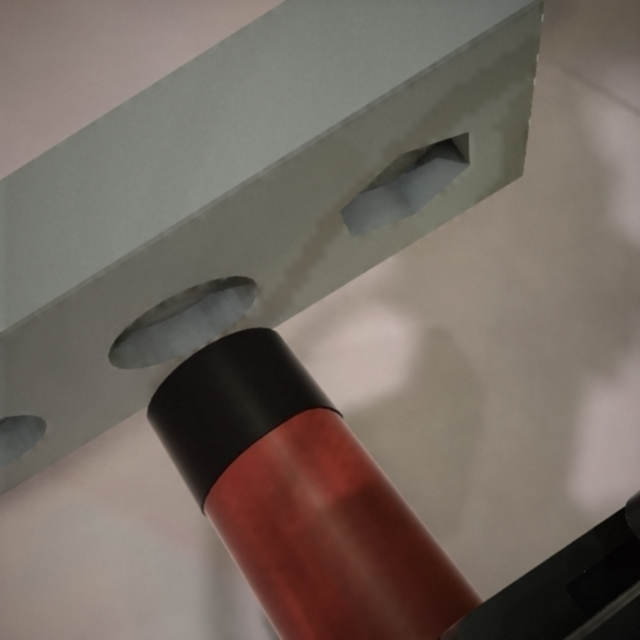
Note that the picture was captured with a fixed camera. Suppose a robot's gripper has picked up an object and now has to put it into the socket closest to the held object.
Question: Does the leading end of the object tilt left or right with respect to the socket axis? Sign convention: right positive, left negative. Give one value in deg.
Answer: -5
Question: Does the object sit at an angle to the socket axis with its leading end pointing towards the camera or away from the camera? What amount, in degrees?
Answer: Away, 9°
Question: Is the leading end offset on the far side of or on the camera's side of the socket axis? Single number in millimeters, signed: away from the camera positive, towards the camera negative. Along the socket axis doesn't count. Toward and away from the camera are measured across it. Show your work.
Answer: Leading end at [216, 380], socket at [185, 324]
Gap along the axis ≈ 15.0 mm
Pushed straight in, it lands at [186, 324]
Its miss has a component of 0.7 px away from the camera
Scale that way ≈ 1.52 px/mm
Offset = 0.7 / 1.52 = 0.5 mm
Answer: 0.5
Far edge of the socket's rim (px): [197, 347]
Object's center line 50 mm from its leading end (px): [344, 568]
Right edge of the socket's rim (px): [257, 285]
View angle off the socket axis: 70°
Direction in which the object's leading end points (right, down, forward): [-0.56, -0.72, 0.41]
